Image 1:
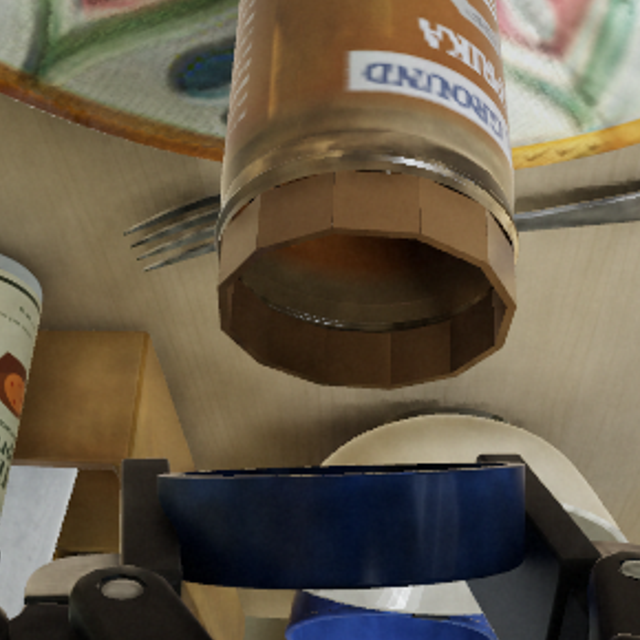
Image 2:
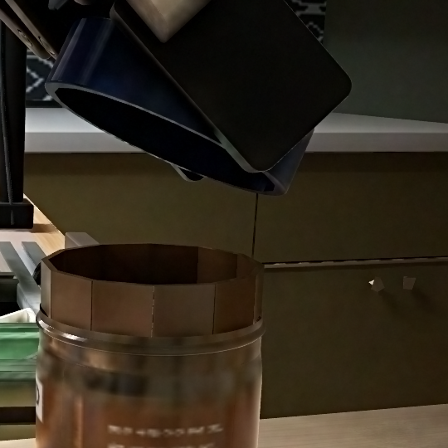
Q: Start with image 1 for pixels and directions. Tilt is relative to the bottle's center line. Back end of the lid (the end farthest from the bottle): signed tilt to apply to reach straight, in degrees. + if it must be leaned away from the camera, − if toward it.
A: -25°
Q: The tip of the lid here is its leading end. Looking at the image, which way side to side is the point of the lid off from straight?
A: Left
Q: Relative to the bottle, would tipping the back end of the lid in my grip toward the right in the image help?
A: No
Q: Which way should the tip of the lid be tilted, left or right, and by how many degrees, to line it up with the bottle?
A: Right, 5 degrees
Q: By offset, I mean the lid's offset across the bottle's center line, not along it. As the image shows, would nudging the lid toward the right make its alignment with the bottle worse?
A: No
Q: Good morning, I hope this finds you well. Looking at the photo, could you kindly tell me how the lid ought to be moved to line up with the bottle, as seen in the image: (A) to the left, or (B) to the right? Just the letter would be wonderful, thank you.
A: B
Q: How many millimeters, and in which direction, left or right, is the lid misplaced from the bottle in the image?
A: 2 mm, left
